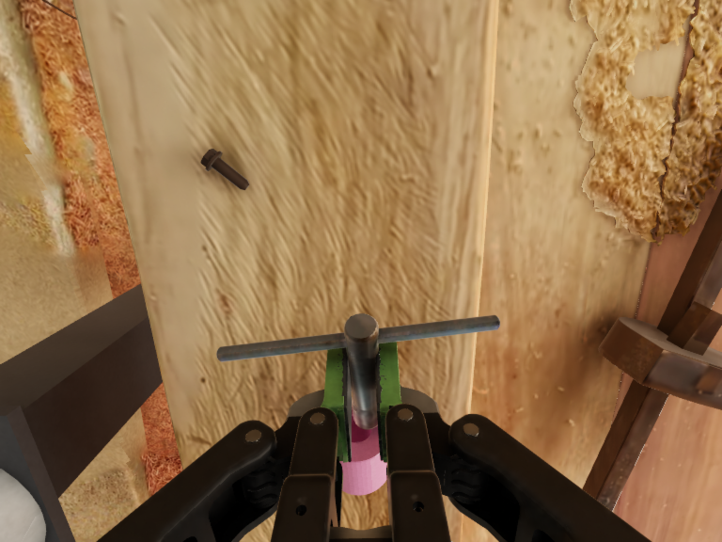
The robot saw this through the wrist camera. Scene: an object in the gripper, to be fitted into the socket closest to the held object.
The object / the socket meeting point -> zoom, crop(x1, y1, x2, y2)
crop(310, 330, 450, 470)
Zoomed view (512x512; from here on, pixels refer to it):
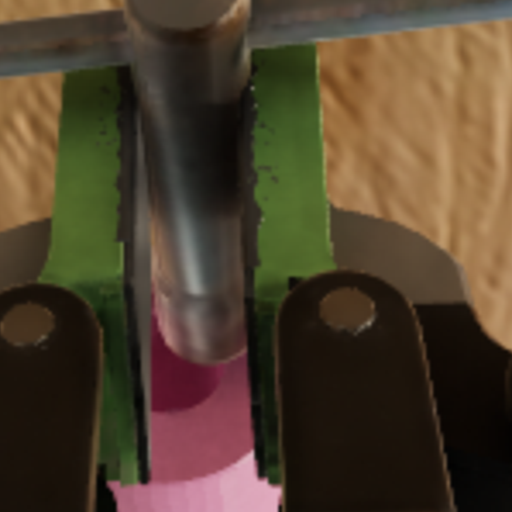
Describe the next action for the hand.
Swing the object's back end 11.8 degrees away from the viewer, pivoting on its leading end. Shift the object 6.1 mm to the left and 4.4 mm toward the viewer. Then push it straight in.
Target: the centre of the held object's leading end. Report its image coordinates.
x=209, y=315
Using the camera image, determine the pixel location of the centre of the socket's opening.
x=169, y=361
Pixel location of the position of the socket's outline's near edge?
x=172, y=413
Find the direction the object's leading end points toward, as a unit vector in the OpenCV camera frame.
[0.05, 0.71, 0.71]
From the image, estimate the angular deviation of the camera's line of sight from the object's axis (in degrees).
23.6 degrees
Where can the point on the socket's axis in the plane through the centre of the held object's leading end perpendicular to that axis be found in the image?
x=168, y=347
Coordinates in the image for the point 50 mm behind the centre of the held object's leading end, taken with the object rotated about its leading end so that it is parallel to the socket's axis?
x=193, y=54
